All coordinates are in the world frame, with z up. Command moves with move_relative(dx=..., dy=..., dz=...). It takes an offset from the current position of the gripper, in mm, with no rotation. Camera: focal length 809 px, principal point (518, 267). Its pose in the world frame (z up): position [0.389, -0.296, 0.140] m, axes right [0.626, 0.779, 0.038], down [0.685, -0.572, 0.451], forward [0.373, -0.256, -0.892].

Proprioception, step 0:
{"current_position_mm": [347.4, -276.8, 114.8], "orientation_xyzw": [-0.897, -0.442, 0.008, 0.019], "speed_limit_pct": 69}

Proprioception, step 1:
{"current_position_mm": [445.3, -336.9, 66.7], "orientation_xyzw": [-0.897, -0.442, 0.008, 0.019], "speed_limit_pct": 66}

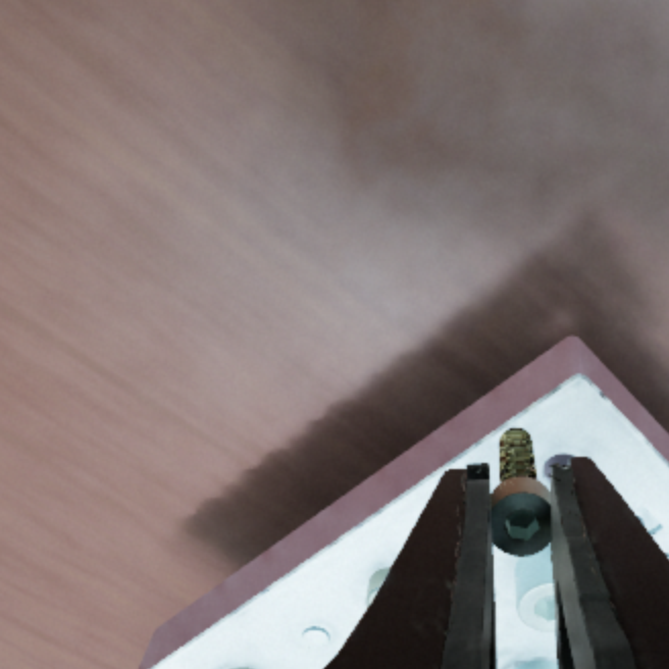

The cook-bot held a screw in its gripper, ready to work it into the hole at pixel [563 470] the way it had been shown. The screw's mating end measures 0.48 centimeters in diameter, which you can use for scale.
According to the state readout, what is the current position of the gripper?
[445.3, -336.9, 66.7]
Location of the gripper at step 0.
[347.4, -276.8, 114.8]
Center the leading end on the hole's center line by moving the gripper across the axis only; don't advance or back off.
move_relative(dx=17.6, dy=-3.4, dz=0.0)
